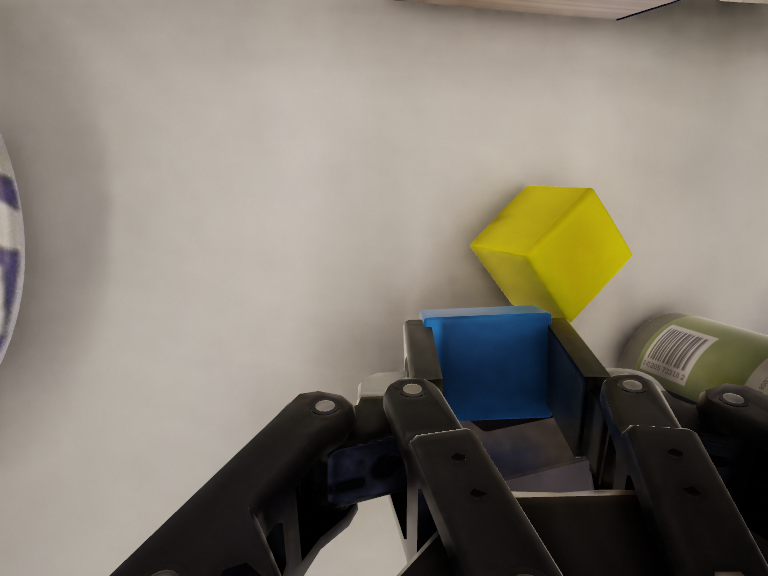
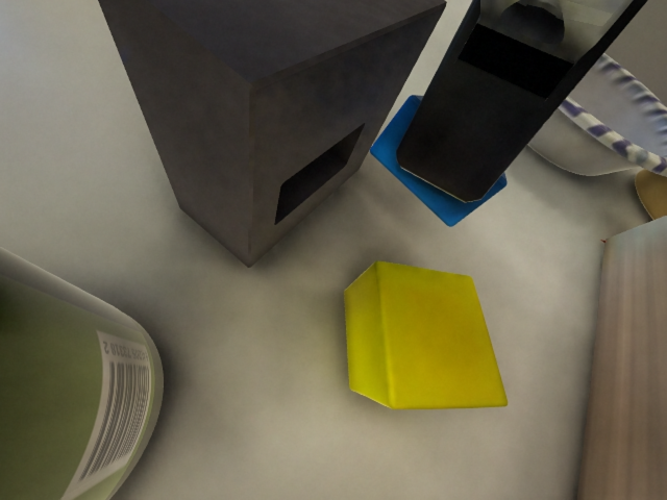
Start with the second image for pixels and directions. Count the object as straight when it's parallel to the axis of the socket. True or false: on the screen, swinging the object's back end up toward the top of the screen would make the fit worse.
False

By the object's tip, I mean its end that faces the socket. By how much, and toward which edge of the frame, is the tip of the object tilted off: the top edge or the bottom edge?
4° toward the top edge

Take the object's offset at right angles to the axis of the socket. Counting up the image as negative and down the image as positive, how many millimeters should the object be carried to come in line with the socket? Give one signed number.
+26 mm

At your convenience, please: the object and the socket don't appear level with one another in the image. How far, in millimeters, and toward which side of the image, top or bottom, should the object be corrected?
Toward the bottom, 26 mm

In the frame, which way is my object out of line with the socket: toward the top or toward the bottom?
top
